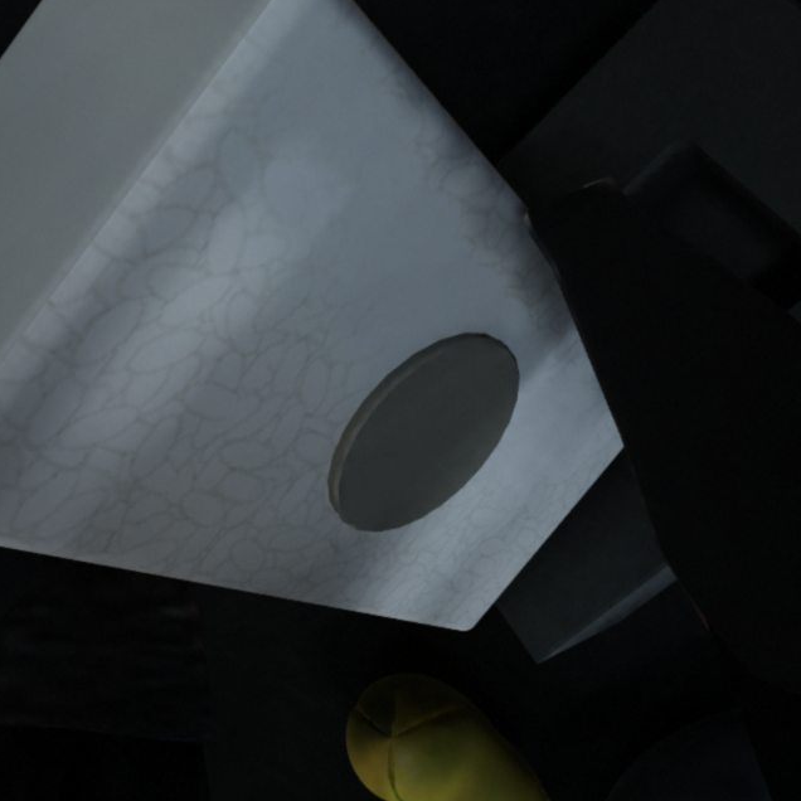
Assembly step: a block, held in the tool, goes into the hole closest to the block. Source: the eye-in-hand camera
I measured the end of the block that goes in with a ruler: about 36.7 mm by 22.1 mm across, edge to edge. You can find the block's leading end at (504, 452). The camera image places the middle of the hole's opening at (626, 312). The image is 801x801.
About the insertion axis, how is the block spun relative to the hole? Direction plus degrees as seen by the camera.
CCW 12.6°
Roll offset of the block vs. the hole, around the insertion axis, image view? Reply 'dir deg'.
ccw 12.6
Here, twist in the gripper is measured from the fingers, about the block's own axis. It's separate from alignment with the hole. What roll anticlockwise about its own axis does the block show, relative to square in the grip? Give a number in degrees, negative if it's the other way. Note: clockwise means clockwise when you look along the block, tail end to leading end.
33.9
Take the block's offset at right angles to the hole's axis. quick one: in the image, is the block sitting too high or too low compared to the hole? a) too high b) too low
b
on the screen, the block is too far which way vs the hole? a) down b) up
a
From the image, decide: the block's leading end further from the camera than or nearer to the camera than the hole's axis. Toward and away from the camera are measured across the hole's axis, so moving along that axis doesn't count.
Further
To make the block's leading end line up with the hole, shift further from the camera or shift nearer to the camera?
Nearer
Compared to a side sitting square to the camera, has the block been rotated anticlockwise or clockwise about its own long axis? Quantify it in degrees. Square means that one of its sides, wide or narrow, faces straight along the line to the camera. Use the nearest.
9.9 degrees clockwise
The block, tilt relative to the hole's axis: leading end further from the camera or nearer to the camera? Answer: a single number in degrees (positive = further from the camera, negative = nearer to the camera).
-5.2
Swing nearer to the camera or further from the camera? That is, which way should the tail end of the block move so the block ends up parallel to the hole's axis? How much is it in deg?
5.2 degrees nearer
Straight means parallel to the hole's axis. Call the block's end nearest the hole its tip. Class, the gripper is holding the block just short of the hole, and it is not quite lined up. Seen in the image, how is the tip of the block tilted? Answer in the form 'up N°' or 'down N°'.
down 11.0°
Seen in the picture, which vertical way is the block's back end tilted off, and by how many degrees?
Up, 11.0°
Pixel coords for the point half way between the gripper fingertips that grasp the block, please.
(326, 332)
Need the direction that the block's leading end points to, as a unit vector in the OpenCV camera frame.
[0.56, 0.35, 0.75]
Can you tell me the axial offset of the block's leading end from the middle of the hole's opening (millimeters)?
5.7
